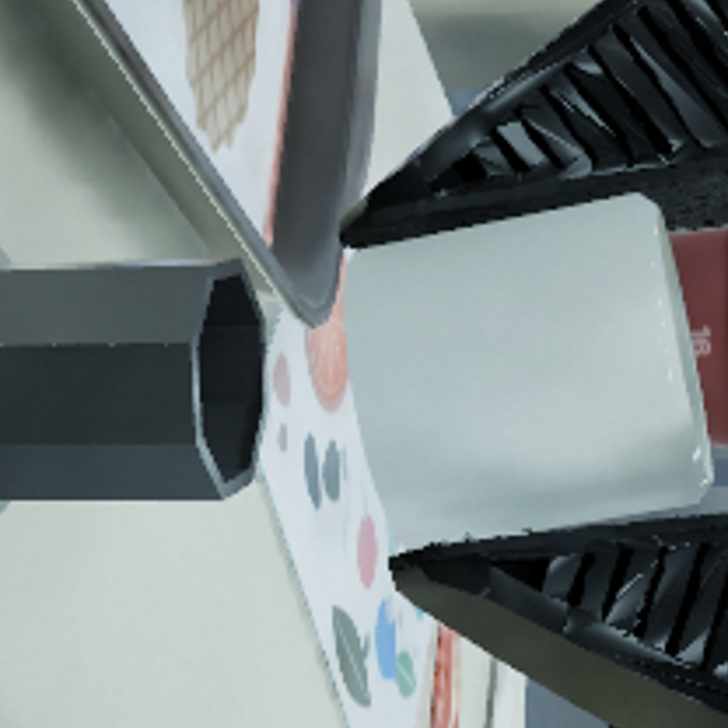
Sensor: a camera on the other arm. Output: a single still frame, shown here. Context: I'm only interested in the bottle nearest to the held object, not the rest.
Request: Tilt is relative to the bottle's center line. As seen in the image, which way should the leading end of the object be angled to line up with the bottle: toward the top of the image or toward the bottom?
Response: top
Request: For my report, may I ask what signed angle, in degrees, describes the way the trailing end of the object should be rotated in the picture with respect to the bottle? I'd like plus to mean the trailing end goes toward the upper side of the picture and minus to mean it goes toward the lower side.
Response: -10°
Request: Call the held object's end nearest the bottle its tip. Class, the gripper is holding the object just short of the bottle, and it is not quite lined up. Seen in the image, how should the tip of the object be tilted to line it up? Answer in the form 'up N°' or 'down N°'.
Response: up 10°
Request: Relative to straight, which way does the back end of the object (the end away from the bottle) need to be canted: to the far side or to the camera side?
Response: Camera side
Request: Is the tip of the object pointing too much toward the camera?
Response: Yes
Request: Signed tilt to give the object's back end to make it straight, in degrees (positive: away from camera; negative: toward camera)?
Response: -2°
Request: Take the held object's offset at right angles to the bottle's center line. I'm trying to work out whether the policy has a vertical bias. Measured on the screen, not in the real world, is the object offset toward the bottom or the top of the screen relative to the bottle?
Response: Bottom
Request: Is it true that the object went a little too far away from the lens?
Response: Yes
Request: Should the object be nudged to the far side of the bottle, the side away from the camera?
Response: No
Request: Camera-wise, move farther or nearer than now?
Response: Nearer
